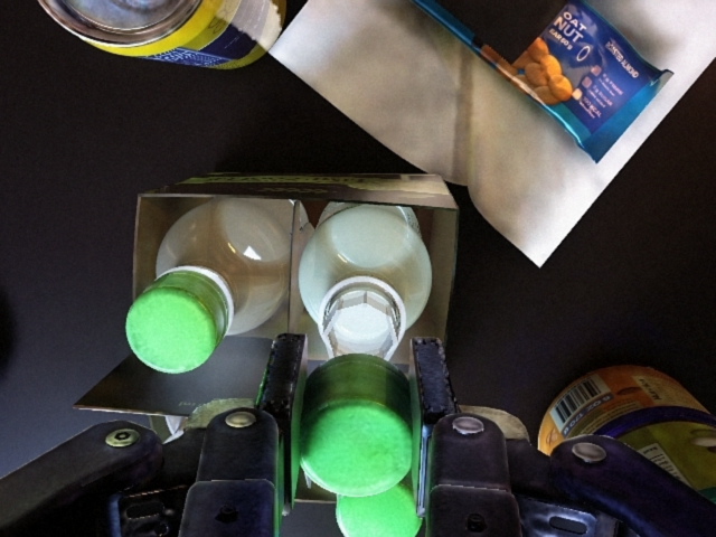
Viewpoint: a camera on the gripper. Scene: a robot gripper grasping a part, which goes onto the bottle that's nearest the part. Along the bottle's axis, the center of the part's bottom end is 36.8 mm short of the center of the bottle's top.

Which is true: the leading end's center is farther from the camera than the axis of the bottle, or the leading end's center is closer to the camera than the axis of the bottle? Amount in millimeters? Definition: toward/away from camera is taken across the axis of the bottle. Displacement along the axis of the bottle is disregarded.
2.6 mm farther
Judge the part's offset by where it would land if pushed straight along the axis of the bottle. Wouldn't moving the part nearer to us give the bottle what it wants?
Yes
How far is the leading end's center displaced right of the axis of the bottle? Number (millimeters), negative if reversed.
0.4
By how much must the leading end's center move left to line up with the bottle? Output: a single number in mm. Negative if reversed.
0.4
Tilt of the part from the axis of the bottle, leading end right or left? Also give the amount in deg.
1.1 deg left
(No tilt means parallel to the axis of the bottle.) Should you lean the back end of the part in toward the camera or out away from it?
toward
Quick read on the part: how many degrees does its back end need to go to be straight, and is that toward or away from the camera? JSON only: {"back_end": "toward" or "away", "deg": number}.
{"back_end": "toward", "deg": 8.6}
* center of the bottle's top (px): (360, 339)
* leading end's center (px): (357, 403)
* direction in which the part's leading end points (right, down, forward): [0.02, -0.37, 0.93]
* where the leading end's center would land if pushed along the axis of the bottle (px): (361, 348)
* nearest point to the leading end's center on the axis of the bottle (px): (356, 392)
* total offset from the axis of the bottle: 2.7 mm
